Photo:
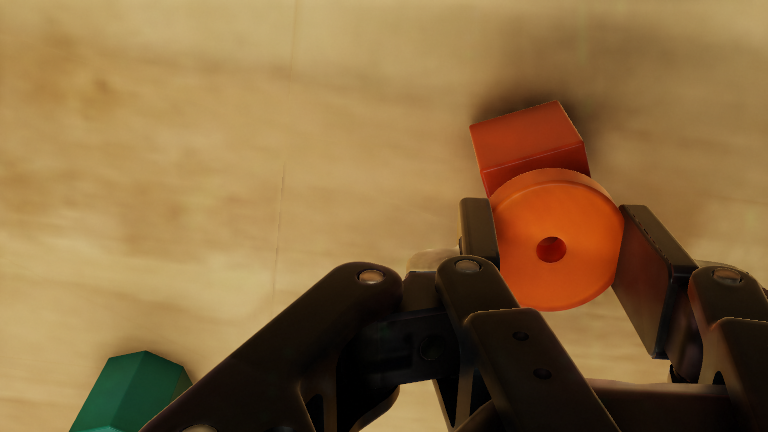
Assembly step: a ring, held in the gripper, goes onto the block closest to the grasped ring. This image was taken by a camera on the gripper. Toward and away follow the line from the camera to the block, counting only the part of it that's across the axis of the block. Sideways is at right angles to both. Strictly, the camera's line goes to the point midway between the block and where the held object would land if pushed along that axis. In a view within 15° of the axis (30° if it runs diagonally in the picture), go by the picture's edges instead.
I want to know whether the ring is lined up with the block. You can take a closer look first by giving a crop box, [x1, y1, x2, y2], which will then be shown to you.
[410, 80, 700, 370]
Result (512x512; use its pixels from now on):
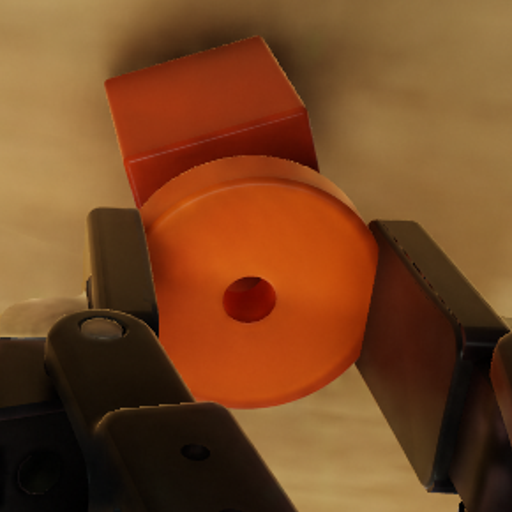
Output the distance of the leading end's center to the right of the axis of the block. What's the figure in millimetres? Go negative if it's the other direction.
-1.8
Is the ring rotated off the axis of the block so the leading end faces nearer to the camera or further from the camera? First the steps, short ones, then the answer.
Leading end at (241, 270)
10 mm back along its center line: (252, 301)
If it were straight, that would be at (256, 307)
The difference has a component of 6.6 px nearer to the camera
At about 5.8 px/mm, that's 6.6 / 5.8 = 1.1 mm
Its tail end leans asin(1.1 / 10) = 6° that way, so its leading end points further from the camera
Final answer: further
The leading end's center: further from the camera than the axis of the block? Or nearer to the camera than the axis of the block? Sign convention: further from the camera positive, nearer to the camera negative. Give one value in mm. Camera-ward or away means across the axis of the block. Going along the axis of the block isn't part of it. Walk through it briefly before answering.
Leading end at (241, 270), block at (236, 226)
Gap along the axis ≈ 9.3 mm
Pushed straight on, it lands at (229, 239)
Its miss has a component of 9.0 px further from the camera
Scale that way ≈ 5.45 px/mm
Offset = 9.0 / 5.45 = 1.7 mm
Final answer: 1.7
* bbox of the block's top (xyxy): [121, 107, 345, 332]
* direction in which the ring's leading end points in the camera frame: [0.07, -0.41, 0.91]
